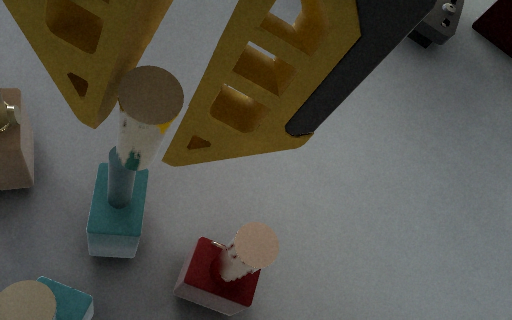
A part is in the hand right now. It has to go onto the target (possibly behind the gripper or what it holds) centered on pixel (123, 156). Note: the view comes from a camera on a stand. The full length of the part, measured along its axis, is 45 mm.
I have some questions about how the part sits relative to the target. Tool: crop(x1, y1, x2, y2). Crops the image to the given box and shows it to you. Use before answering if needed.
crop(60, 70, 180, 190)
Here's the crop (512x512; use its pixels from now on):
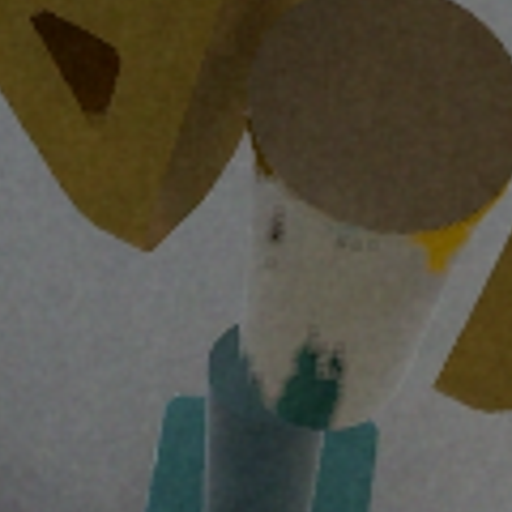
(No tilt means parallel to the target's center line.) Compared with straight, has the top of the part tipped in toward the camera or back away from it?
It has tipped 10 degrees in toward the camera.
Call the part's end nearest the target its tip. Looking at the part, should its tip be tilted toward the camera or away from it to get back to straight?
toward
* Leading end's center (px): [325, 351]
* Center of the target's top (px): [271, 369]
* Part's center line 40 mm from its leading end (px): [382, 140]
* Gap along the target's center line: 3 mm
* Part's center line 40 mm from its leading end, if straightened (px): [373, 32]
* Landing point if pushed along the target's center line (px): [322, 368]
